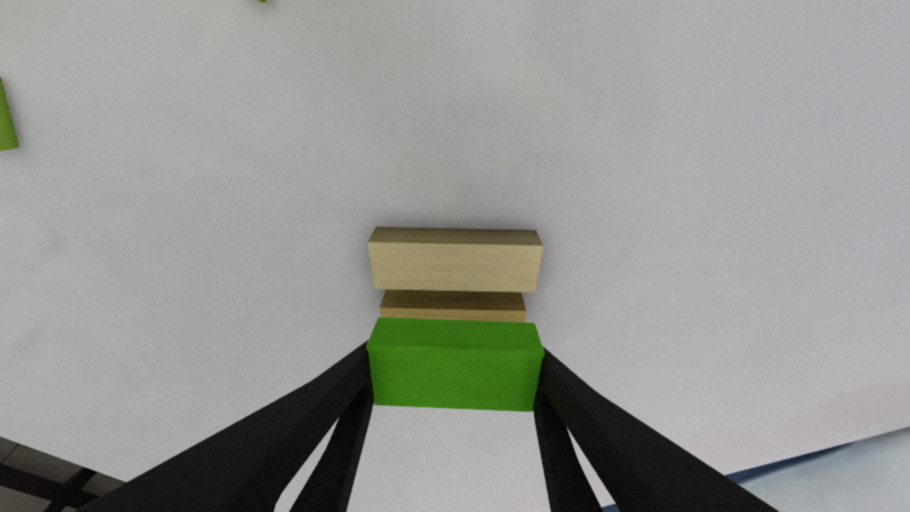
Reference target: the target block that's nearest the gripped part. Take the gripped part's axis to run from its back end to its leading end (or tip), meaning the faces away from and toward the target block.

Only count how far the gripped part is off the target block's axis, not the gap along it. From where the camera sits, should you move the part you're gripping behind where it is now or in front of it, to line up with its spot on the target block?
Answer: In front
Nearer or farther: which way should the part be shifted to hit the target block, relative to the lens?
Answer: Nearer
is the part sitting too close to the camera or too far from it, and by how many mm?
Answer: too far from the camera, 16.1 mm
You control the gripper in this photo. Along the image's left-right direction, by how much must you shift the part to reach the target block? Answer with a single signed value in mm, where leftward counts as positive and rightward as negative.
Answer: +0.9 mm
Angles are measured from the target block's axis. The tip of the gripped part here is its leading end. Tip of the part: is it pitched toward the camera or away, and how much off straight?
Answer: Away, 6°
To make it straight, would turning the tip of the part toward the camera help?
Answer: Yes
